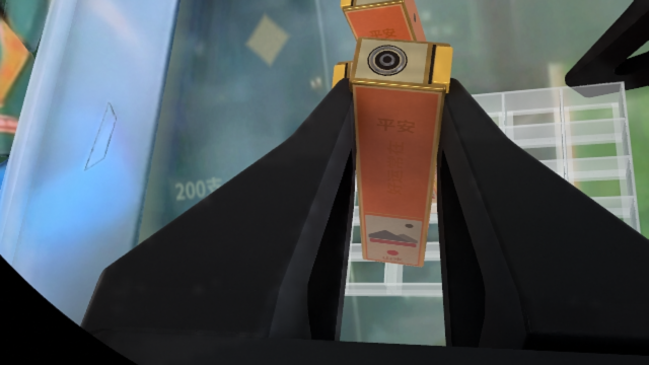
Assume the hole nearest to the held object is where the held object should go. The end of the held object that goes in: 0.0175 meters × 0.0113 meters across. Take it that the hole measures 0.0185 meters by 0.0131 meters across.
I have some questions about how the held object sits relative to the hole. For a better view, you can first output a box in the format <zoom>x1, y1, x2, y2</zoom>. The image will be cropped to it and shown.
<zoom>230, 100, 490, 360</zoom>
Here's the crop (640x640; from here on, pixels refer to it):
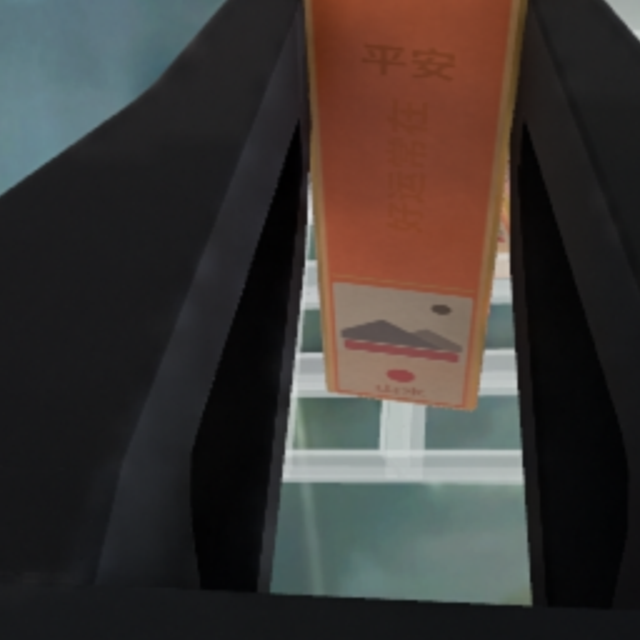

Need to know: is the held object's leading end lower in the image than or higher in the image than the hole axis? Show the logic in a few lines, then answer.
Lower end at (405, 359), hole at (455, 401)
Gap along the axis ≈ 28.7 mm
Pushed straight in, it lands at (453, 431)
Its miss has a component of 29.5 px toward the bottom of the picture
Scale that way ≈ 7.23 px/mm
Offset = 29.5 / 7.23 = 4.1 mm
So: Lower

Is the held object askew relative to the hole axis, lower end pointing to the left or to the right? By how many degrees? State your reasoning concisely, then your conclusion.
Lower end at (405, 359)
50 mm back along its center line: (412, 130)
If it were straight, that would be at (284, 177)
The difference has a component of 127.1 px to the right
At about 10.85 px/mm, that's 127.1 / 10.85 = 11.7 mm
Its top leans asin(11.7 / 50) = 14° that way, so its lower end points to the left
So: Left, 14 deg

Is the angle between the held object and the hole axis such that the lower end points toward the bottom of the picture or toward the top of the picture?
Down

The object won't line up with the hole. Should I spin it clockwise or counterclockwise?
Spin it 4° counterclockwise.

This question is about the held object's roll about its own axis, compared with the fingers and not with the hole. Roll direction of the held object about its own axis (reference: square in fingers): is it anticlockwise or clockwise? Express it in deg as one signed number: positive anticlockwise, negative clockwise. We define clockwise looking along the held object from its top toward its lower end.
-6
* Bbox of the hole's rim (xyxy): [384, 354, 525, 449]
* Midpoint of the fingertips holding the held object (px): (412, 6)
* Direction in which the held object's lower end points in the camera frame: [0.08, 0.50, 0.86]
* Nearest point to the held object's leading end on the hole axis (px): (408, 326)
